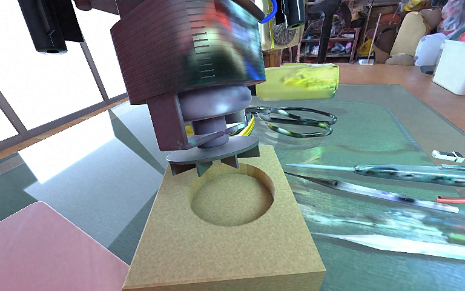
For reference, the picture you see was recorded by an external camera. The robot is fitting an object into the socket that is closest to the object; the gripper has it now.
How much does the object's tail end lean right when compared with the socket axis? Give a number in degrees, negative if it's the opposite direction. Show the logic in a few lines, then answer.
Leading end at (216, 159)
50 mm back along its center line: (201, 89)
If it were straight, that would be at (207, 91)
The difference has a component of 6.9 px left
At about 1.59 px/mm, that's 6.9 / 1.59 = 4.3 mm
Its tail end leans asin(4.3 / 50) = 5° that way, so its leading end points right
Answer: -5
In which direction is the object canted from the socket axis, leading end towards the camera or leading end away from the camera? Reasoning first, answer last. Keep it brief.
If it were straight, the object would be seen about 55° from end-on
It's seen about 76° from end-on
Its tail end leans 76 - 55 = 21° away from the camera, so its leading end points towards the camera
Answer: towards
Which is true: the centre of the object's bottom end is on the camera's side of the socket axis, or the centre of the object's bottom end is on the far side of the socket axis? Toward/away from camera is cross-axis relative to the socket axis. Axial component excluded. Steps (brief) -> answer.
Leading end at (216, 159), socket at (231, 188)
Gap along the axis ≈ 25.8 mm
Pushed straight in, it lands at (219, 186)
Its miss has a component of 4.1 px away from the camera
Scale that way ≈ 0.9 px/mm
Offset = 4.1 / 0.9 = 4.6 mm
Answer: far side
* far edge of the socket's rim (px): (227, 163)
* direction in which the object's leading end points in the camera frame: [0.18, 0.96, 0.19]
